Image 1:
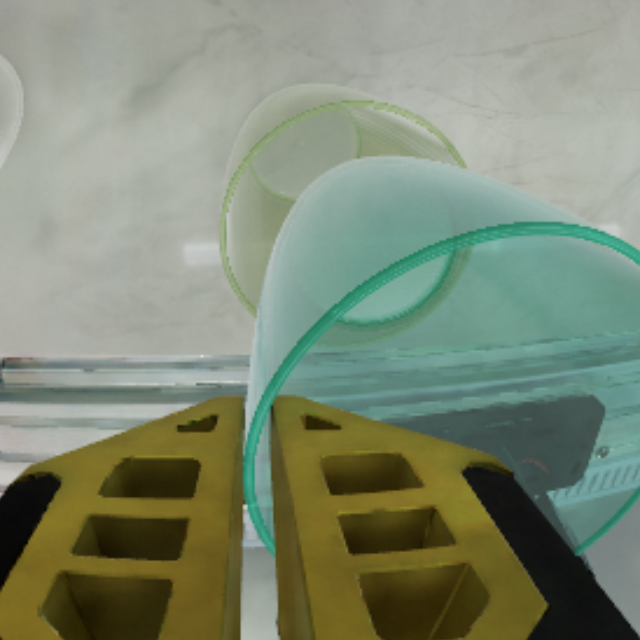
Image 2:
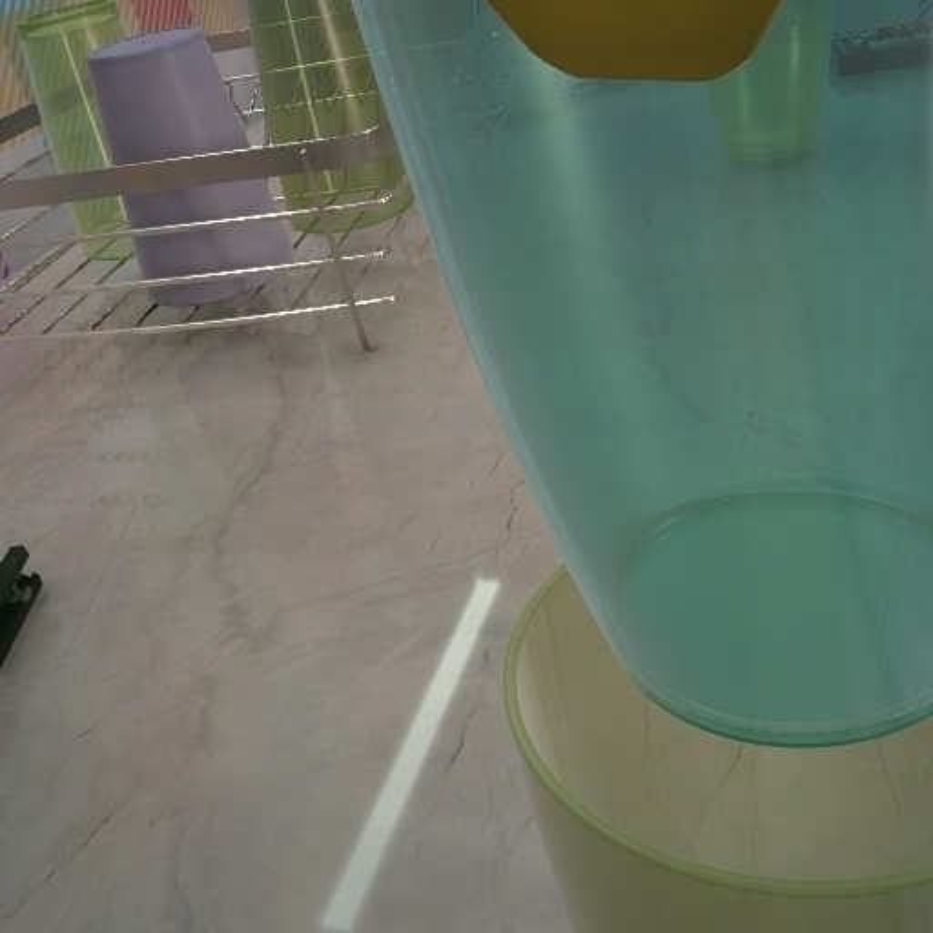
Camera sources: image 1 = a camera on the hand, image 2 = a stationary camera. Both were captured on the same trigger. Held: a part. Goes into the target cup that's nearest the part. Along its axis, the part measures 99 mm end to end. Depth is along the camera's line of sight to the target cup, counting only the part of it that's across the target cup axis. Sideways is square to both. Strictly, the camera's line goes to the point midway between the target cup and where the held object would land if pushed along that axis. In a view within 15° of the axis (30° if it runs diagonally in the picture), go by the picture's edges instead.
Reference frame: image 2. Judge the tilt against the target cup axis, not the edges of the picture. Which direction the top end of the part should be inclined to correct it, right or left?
It should be inclined to the right.
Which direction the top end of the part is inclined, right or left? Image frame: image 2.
It is inclined to the left.
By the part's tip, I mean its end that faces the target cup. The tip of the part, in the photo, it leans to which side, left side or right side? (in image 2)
right
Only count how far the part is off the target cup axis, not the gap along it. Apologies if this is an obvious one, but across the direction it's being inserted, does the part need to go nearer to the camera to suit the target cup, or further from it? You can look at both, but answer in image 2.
nearer
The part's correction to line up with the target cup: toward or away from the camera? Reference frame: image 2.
Toward
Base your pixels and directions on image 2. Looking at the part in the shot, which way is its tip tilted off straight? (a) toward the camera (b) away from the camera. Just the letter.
b
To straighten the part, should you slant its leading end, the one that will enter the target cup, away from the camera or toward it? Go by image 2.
toward
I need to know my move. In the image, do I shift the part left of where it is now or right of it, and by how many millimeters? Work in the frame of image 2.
Left of it, 2.0 mm
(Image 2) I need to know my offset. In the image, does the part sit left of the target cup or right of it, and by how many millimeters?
Right of it, 2.0 mm
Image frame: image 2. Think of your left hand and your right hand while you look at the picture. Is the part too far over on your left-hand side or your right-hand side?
It's too far over on the right-hand side.
